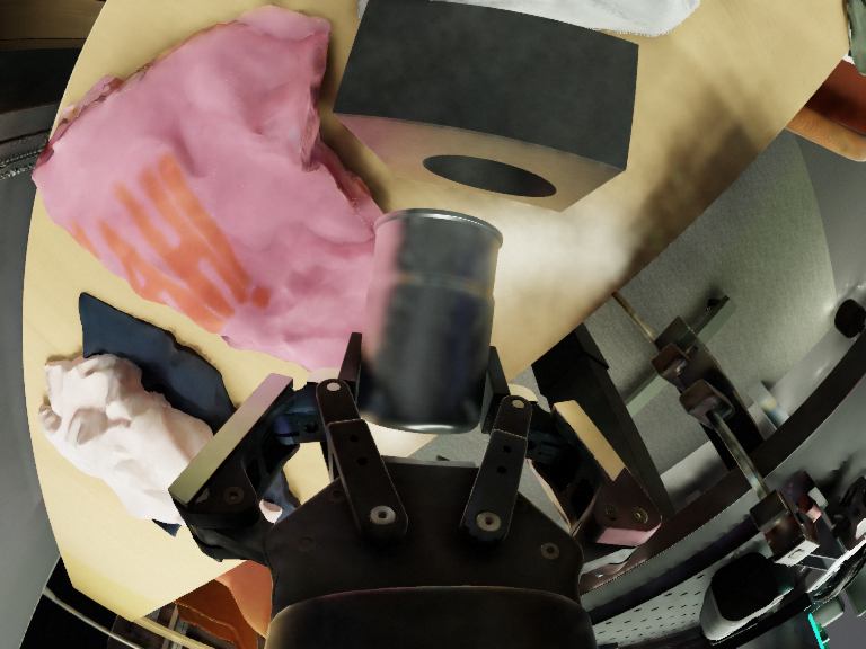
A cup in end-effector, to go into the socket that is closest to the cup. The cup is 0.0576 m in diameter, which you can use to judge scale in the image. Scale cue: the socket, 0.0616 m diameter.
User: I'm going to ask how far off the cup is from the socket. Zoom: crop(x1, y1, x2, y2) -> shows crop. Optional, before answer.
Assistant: crop(260, 80, 760, 580)
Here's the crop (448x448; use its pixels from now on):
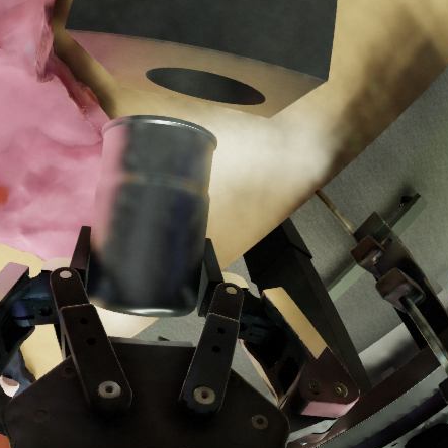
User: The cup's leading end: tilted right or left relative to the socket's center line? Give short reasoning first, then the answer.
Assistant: Leading end at (159, 138)
50 mm back along its center line: (147, 238)
If it were straight, that would be at (138, 234)
The difference has a component of 10.6 px right
At about 2.02 px/mm, that's 10.6 / 2.02 = 5.2 mm
Its tail end leans asin(5.2 / 50) = 6° that way, so its leading end points left
Answer: Left
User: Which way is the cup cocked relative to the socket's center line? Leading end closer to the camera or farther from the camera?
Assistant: Farther
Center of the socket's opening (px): (205, 87)
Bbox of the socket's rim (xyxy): [145, 67, 265, 104]
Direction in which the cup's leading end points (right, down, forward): [0.11, -0.99, 0.11]
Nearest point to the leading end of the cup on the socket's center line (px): (192, 145)
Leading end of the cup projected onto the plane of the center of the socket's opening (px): (172, 80)
